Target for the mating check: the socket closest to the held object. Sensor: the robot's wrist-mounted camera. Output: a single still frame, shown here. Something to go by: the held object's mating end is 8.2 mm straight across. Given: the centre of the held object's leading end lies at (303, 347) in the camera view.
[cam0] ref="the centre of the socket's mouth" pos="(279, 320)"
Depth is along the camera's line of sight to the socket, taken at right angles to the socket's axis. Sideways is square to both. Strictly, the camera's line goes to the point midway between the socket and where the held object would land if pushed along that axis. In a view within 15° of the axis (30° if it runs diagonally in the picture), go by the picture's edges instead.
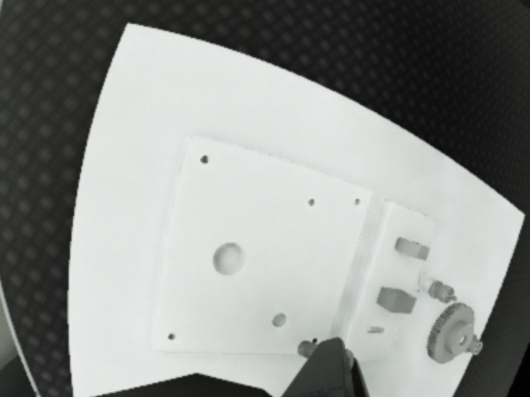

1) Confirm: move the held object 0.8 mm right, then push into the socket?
Not yet. Swing the held object's tail end 18 degrees left, pivoting on its leading end. Then make that move, and guide it straight in.
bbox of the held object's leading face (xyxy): [297, 340, 309, 355]
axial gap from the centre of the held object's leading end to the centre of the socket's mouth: 31.7 mm
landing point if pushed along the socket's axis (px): (278, 320)
